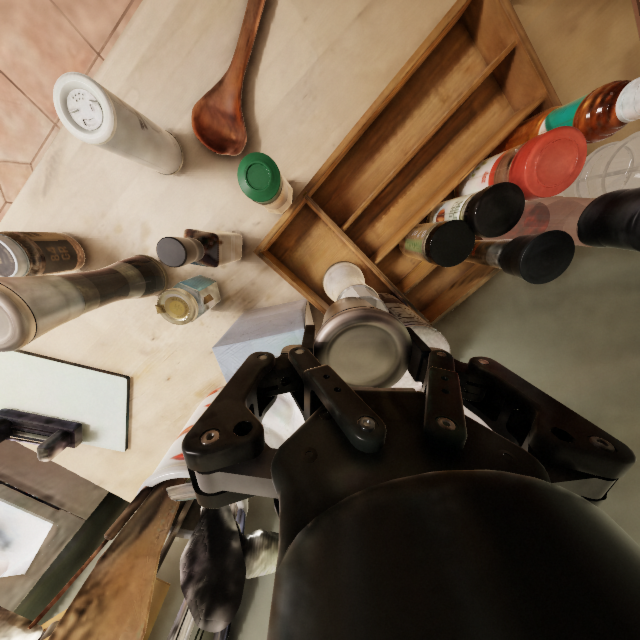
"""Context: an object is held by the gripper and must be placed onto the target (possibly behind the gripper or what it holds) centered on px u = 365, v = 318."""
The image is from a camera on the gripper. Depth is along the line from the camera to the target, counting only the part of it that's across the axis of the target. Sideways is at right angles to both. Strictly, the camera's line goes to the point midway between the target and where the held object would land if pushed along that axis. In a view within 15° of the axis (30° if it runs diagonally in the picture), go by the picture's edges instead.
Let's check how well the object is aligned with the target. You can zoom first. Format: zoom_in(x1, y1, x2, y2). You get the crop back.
zoom_in(280, 250, 420, 390)
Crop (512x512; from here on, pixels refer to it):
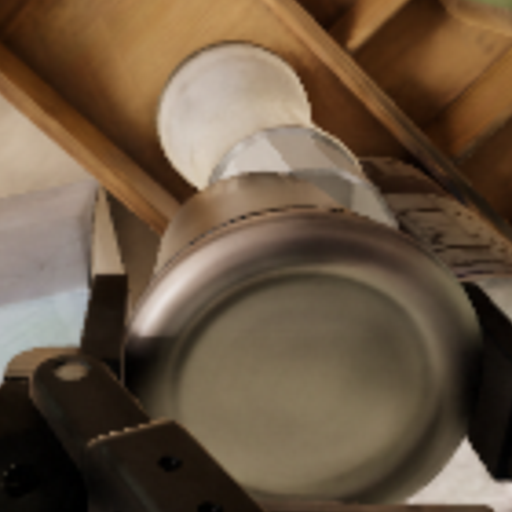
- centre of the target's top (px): [312, 251]
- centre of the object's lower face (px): [257, 266]
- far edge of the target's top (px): [346, 319]
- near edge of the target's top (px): [276, 177]
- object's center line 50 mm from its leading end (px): [292, 364]
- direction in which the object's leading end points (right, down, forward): [0.00, -0.35, 0.94]
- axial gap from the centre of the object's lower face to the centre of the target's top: 3.9 mm
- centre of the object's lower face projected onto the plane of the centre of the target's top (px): [254, 260]
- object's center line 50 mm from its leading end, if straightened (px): [297, 365]

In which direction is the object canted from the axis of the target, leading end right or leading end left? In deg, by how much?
right, 1°
